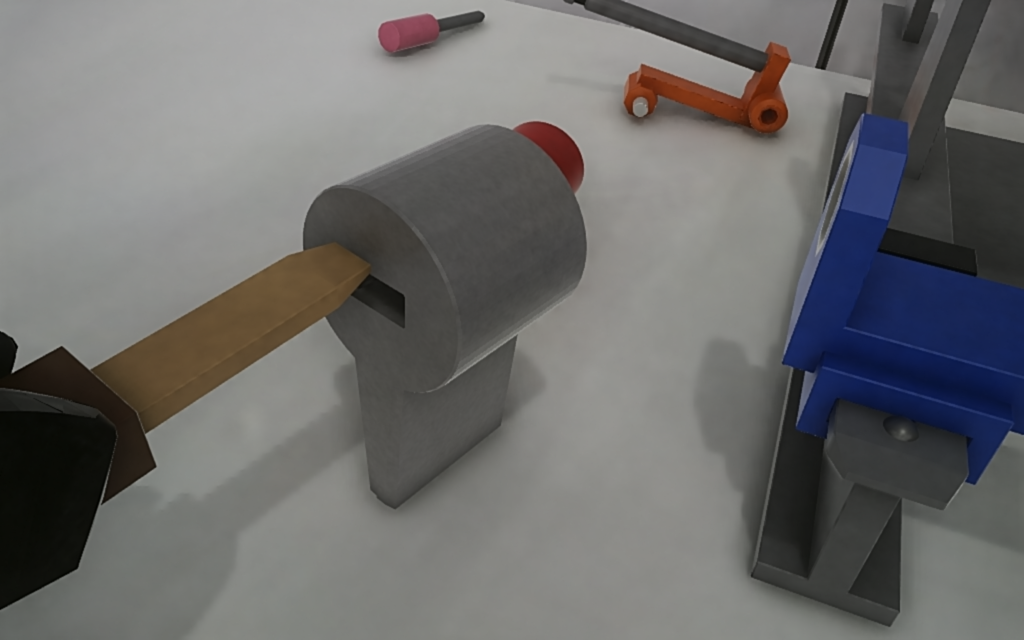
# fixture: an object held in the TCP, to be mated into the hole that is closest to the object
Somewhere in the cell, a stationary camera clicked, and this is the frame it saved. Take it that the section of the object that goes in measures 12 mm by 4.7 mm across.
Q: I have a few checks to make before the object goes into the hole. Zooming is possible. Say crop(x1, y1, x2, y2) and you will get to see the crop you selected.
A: crop(80, 90, 480, 490)
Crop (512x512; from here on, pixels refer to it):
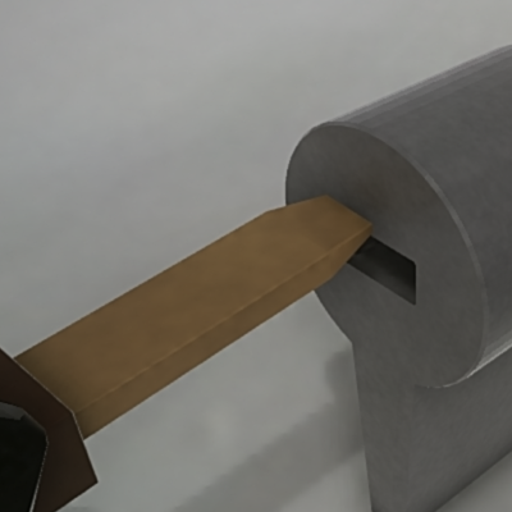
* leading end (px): [350, 212]
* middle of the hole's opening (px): [378, 261]
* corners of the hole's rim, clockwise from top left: [341, 217], [416, 263], [416, 306], [343, 260]
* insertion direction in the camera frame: [0.64, -0.43, 0.64]
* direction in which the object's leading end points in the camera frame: [0.63, -0.50, 0.59]
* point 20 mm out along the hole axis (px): [260, 327]
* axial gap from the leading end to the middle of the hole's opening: 2.2 mm
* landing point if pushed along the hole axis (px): [362, 206]
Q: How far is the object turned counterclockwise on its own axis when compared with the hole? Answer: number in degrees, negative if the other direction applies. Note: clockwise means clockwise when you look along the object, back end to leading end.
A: -3
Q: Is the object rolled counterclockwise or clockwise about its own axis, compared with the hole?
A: clockwise
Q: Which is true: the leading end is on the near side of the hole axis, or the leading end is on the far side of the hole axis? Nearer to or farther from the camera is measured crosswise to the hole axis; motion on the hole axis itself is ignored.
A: near side
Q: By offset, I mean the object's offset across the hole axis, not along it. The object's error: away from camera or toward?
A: Toward the camera.
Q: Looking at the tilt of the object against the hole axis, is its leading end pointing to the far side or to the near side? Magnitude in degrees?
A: near side, 3°
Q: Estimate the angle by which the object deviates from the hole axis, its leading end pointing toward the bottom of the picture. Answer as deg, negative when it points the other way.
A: -4
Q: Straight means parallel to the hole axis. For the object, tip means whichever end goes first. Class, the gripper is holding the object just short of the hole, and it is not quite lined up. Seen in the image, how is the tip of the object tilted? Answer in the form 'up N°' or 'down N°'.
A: up 4°
